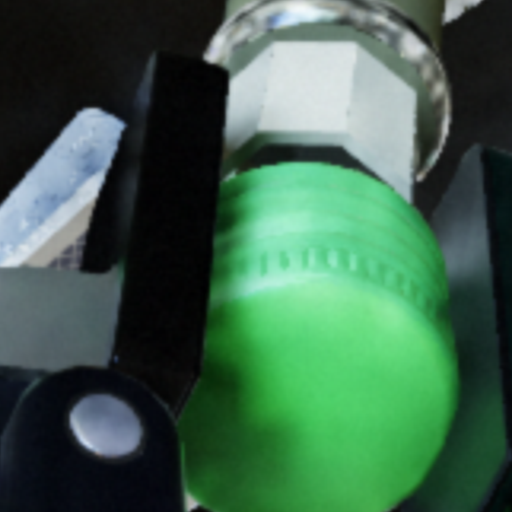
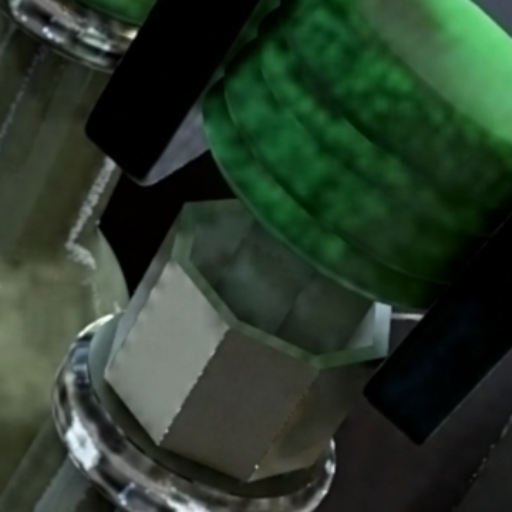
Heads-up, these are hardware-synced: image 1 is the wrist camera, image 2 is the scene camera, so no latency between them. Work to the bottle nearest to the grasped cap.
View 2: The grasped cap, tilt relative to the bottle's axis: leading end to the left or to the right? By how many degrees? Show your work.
Leading end at (330, 205)
10 mm back along its center line: (403, 114)
If it were straight, that would be at (389, 110)
The difference has a component of 15.1 px to the right
At about 13.21 px/mm, that's 15.1 / 13.21 = 1.1 mm
Its back end leans asin(1.1 / 10) = 6° that way, so its leading end points to the left
Answer: Left, 6 deg
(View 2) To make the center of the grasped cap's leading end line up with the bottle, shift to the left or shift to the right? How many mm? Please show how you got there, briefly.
Leading end at (330, 205), bottle at (285, 279)
Gap along the axis ≈ 8.3 mm
Pushed straight on, it lands at (285, 278)
Its miss has a component of 0.8 px to the left
Scale that way ≈ 12.37 px/mm
Offset = 0.8 / 12.37 = 0.1 mm
Answer: Right, 0.1 mm
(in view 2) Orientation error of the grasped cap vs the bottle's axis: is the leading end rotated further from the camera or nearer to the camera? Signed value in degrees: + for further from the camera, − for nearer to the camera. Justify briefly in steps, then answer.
If it were straight, the grasped cap would be seen about 60° from end-on
It's seen about 66° from end-on
Its back end leans 66 - 60 = 6° further from the camera, so its leading end points nearer to the camera
Answer: -6
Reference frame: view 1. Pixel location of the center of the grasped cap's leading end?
(297, 279)
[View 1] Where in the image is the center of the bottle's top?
(306, 218)
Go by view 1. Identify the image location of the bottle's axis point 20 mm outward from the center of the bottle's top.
(284, 379)
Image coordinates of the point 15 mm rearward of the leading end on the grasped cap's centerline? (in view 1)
(304, 397)
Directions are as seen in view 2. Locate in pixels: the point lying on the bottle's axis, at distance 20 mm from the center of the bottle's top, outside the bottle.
(400, 94)
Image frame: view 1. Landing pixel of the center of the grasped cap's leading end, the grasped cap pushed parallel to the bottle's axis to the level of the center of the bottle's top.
(305, 217)
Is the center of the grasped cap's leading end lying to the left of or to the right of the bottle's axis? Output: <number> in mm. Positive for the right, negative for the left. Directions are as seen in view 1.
-0.1
